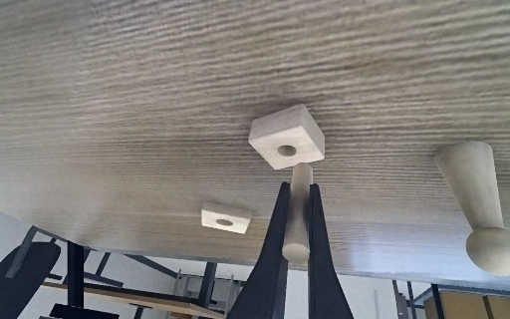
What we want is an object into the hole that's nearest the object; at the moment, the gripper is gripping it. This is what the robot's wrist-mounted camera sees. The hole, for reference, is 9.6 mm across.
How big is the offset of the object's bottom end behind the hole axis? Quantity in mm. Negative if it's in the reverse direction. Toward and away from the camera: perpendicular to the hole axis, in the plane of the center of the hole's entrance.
-5

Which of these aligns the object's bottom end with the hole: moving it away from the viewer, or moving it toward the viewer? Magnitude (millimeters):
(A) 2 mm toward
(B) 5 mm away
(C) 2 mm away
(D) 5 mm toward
B

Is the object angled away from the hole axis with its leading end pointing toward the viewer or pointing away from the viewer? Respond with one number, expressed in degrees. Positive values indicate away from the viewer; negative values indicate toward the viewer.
25

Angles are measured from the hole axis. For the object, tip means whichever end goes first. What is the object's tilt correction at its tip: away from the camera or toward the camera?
The tip needs 25° toward the camera.

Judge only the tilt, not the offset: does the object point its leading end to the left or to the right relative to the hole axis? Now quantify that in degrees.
1 deg right
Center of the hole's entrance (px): [286, 151]
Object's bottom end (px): [302, 169]
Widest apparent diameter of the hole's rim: 19 px
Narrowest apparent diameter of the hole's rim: 11 px
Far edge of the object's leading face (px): [302, 177]
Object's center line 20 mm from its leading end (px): [301, 196]
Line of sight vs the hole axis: 54 deg
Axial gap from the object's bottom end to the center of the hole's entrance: 14 mm
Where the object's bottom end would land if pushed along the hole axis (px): [304, 146]
